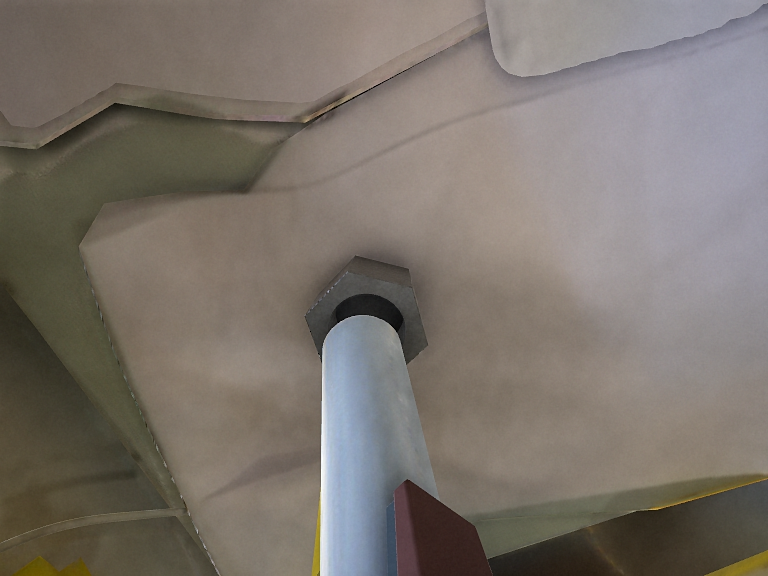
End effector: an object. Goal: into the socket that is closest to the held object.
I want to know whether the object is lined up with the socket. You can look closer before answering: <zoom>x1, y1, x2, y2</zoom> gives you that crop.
<zoom>160, 176, 560, 576</zoom>
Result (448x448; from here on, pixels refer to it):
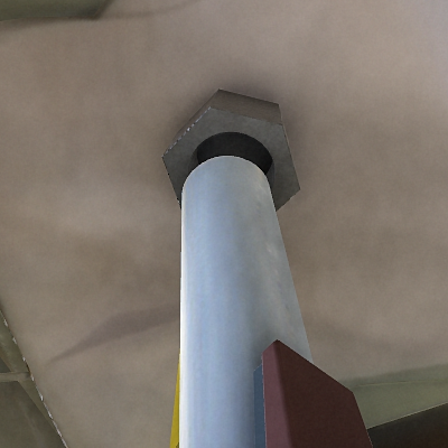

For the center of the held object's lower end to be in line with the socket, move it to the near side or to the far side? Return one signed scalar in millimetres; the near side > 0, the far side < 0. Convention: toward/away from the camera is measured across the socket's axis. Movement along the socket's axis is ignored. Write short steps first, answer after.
Leading end at (225, 191), socket at (231, 173)
Gap along the axis ≈ 5.2 mm
Pushed straight in, it lands at (226, 185)
Its miss has a component of 12.8 px to the far side
Scale that way ≈ 2.14 px/mm
Offset = 12.8 / 2.14 = 6.0 mm
Final answer: 6.0

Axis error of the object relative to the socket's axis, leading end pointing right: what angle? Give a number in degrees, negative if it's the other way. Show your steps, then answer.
Leading end at (225, 191)
50 mm back along its center line: (235, 276)
If it were straight, that would be at (213, 261)
The difference has a component of 25.2 px right
At about 3.27 px/mm, that's 25.2 / 3.27 = 7.7 mm
Its back end leans asin(7.7 / 50) = 9° that way, so its leading end points left
Final answer: -9
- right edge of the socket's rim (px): (274, 181)
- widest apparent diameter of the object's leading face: 82 px
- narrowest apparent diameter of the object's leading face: 70 px
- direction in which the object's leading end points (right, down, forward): [-0.12, -0.38, 0.92]
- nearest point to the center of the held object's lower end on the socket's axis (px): (230, 178)
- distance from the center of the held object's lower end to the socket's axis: 6.1 mm
